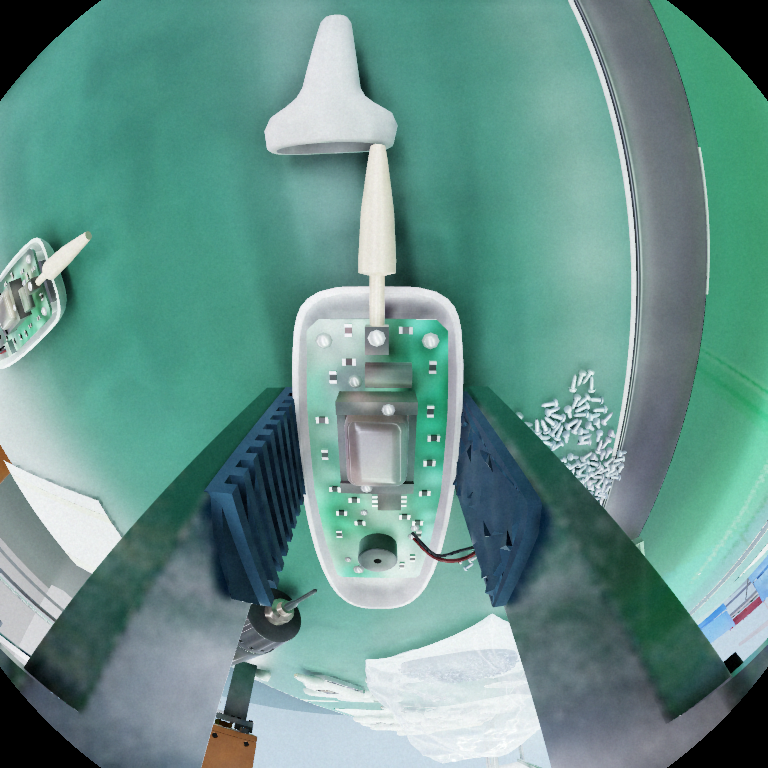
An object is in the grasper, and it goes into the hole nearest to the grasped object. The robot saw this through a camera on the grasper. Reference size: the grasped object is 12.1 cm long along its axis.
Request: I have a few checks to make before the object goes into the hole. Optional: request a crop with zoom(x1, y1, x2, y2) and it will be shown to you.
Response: zoom(210, 20, 570, 380)
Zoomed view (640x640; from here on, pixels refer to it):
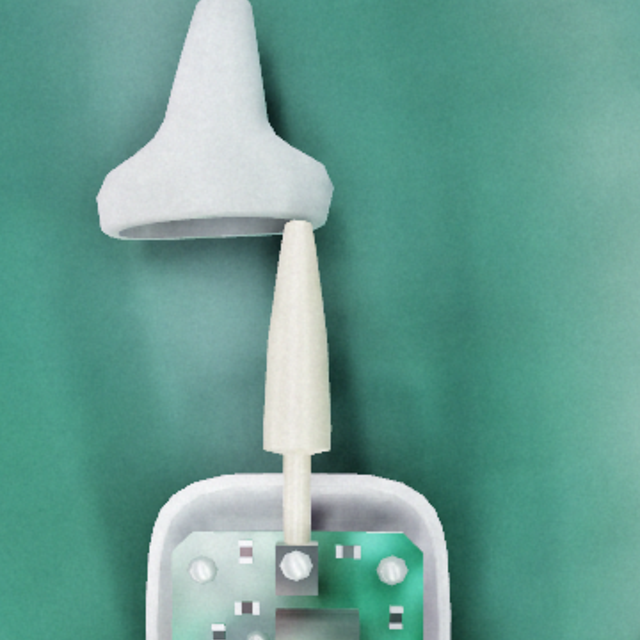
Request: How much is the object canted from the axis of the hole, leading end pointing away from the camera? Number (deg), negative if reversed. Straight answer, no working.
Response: 9
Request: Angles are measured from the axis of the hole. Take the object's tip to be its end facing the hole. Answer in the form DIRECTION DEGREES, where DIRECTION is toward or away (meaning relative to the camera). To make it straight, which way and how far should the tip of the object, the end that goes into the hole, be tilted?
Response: toward 9
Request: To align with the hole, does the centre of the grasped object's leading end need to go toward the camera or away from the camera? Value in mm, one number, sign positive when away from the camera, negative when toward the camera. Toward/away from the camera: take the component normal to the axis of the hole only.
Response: 7.3
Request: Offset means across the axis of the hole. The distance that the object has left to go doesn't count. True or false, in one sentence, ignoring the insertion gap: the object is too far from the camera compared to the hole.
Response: False, it is not too far from the camera.
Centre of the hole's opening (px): (211, 227)
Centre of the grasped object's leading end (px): (298, 225)
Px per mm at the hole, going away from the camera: 2.0
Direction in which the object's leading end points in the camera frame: [0.00, -0.95, -0.30]
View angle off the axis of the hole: 76°
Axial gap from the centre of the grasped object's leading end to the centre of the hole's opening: 1.6 mm
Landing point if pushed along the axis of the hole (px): (298, 211)
